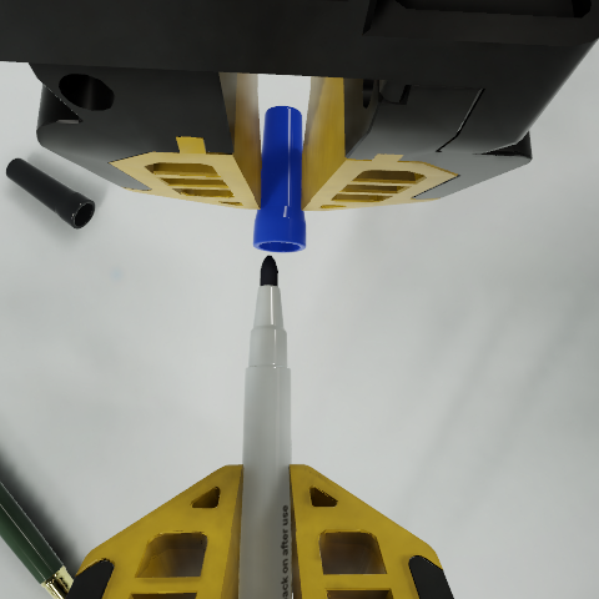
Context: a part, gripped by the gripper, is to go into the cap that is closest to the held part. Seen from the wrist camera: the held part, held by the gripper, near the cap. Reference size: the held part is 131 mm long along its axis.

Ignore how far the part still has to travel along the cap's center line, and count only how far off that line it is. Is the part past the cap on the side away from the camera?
No

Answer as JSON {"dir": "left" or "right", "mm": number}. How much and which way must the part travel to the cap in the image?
{"dir": "right", "mm": 2.5}

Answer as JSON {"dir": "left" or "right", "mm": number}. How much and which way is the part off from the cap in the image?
{"dir": "left", "mm": 2.5}

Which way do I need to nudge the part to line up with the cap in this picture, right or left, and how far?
Right, 2.5 mm

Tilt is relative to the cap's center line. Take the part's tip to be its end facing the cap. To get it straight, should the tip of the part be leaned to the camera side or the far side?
Lean it 9° to the camera side.
